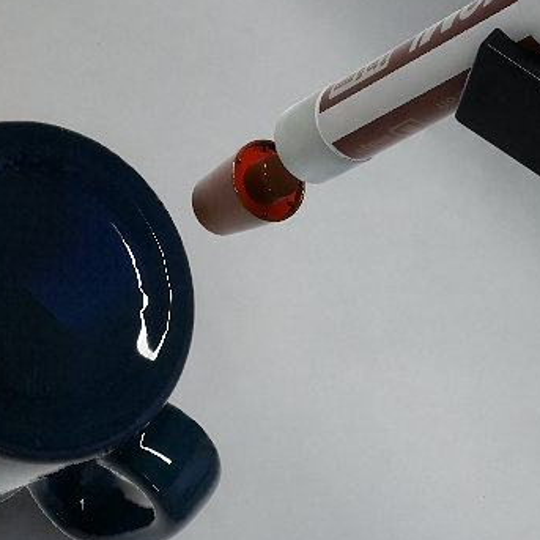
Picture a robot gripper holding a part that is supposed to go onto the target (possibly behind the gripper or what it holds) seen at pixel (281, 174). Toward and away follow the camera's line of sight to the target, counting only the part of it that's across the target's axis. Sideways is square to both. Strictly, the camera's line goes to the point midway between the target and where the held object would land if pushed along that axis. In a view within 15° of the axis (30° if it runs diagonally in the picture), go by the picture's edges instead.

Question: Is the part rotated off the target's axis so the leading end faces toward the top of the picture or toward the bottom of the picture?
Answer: Down
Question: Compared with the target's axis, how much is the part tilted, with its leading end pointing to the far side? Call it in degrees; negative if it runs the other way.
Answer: -3
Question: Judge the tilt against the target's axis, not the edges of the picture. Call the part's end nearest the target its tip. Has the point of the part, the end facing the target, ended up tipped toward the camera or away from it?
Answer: Toward the camera
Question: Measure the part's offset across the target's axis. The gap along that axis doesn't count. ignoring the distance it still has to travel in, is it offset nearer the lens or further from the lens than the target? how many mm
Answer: nearer the lens, 1.9 mm
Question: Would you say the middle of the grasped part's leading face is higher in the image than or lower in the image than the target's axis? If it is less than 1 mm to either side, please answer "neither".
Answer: Higher
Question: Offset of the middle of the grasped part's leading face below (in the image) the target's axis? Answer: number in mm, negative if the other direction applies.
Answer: -3.1
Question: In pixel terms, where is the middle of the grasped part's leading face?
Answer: (308, 144)
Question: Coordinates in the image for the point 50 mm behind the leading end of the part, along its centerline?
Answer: (450, 66)
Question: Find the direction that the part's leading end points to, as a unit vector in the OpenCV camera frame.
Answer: [-0.57, 0.23, 0.79]
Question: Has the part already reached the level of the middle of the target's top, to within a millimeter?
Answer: No
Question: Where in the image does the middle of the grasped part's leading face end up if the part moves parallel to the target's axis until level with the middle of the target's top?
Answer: (268, 164)
